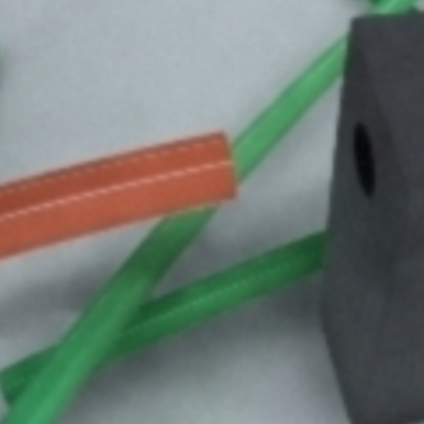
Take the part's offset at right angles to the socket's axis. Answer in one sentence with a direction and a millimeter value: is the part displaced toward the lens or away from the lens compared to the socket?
It is displaced 2.6 mm away from the lens.
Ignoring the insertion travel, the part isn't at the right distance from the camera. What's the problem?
It's too far from the camera.
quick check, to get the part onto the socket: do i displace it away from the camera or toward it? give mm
toward the camera, 2.6 mm
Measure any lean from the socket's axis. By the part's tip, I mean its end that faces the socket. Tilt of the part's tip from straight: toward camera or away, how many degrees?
Away, 4.8°
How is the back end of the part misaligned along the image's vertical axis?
Tilted down
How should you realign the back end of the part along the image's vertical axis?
Tilt it up
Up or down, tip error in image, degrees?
Up 2.0°
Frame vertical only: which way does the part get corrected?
Toward the bottom
